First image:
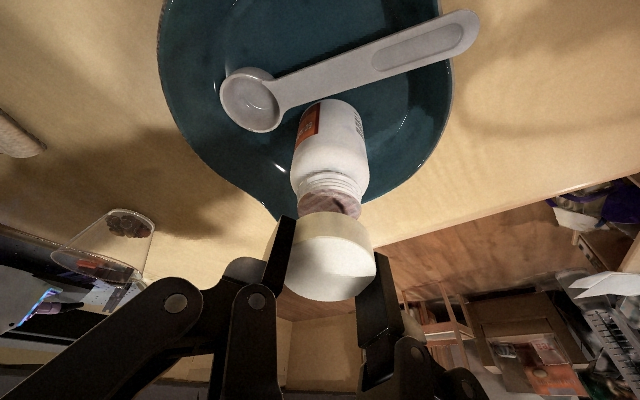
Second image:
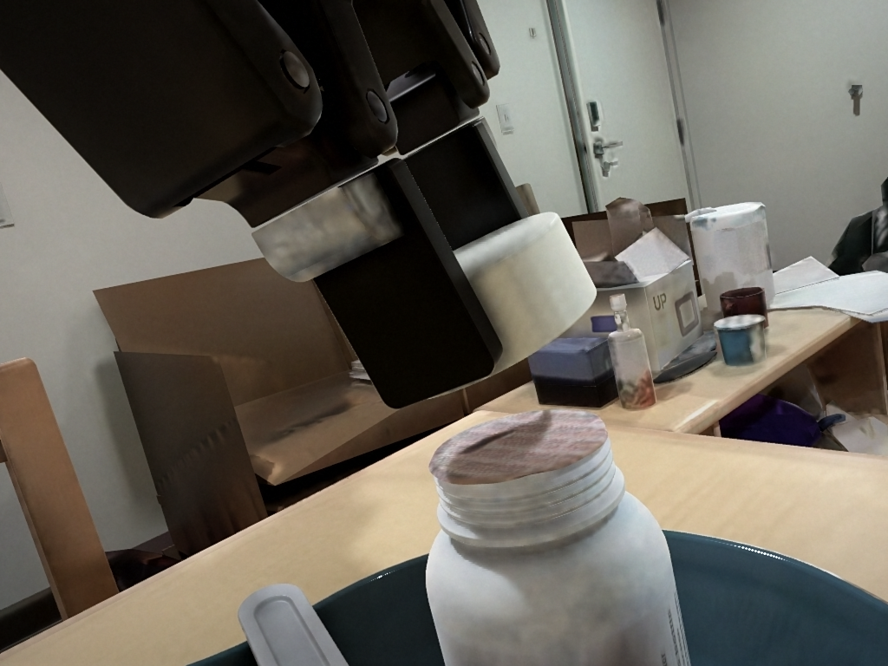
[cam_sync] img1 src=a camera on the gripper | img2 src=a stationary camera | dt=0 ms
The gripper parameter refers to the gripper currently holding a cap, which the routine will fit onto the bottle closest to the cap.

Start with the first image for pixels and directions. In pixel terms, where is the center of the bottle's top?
(328, 212)
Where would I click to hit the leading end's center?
(327, 246)
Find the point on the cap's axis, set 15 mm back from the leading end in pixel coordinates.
(326, 270)
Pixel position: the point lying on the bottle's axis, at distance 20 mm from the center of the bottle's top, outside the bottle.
(327, 243)
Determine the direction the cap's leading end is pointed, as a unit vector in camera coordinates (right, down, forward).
[0.05, -0.56, 0.83]
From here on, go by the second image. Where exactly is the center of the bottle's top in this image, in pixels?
(518, 441)
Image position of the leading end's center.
(493, 340)
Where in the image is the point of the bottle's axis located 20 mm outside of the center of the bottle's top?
(497, 347)
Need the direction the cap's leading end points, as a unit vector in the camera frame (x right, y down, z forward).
[0.47, 0.86, 0.20]
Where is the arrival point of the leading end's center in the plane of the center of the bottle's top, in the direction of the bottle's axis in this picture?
(516, 442)
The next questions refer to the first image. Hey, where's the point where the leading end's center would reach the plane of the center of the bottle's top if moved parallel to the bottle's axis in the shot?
(327, 212)
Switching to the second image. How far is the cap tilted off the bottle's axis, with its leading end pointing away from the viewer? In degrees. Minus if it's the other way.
+2
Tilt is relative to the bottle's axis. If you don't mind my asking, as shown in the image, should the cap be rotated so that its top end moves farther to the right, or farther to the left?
Its top end should move 15° farther to the right.
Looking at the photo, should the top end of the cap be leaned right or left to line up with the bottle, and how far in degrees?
Right, 15°
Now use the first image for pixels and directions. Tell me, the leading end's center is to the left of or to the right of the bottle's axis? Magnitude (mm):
left, 0.1 mm
